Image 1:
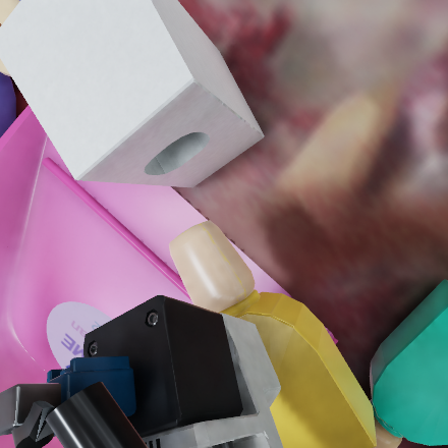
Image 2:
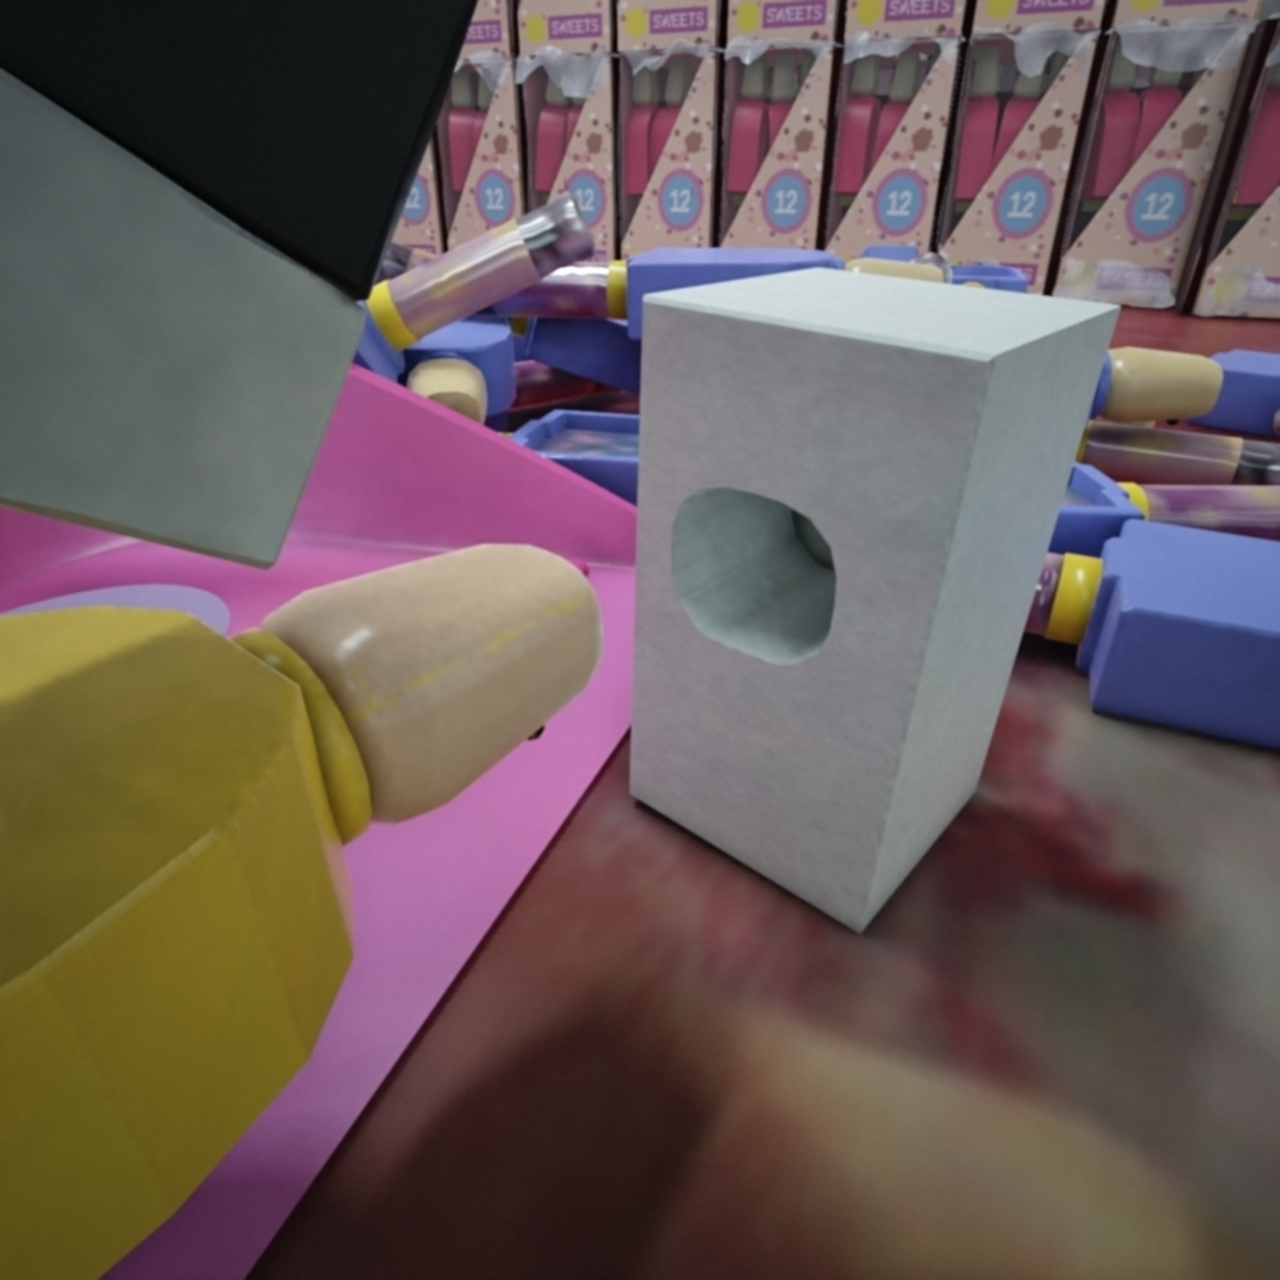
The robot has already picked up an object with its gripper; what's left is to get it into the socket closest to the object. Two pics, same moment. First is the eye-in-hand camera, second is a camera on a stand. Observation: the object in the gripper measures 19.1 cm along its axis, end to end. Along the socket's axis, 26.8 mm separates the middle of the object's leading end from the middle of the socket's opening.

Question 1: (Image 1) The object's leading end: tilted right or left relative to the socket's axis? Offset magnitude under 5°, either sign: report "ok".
ok
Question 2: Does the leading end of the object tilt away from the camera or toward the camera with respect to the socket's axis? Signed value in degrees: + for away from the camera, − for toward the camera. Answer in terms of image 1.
-1
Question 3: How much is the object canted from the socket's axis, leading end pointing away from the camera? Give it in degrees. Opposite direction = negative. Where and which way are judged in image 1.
-1
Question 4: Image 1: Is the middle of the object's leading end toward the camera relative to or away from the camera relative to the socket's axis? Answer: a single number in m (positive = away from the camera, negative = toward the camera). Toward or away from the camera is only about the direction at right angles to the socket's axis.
0.0034
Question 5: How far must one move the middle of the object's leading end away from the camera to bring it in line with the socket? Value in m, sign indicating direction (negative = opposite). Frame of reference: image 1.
-0.0034
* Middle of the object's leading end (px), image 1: (188, 230)
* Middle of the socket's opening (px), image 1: (177, 155)
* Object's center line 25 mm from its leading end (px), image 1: (219, 281)
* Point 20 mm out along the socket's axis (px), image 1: (203, 200)
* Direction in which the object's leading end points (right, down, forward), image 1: [-0.50, -0.85, -0.14]
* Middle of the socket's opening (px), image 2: (747, 576)
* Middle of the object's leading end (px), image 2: (555, 606)
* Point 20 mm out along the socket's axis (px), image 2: (657, 626)
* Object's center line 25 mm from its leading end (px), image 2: (392, 689)
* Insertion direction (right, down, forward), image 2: [0.66, -0.37, 0.66]
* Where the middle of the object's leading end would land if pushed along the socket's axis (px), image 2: (683, 545)
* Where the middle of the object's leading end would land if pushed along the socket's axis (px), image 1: (154, 171)
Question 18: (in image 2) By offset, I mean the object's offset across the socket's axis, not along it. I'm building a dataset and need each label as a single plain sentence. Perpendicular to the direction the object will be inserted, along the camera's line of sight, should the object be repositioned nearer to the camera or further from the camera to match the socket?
It should be repositioned nearer to the camera.
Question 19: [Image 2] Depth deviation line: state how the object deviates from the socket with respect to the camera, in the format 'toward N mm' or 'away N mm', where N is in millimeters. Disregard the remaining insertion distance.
away 8.4 mm
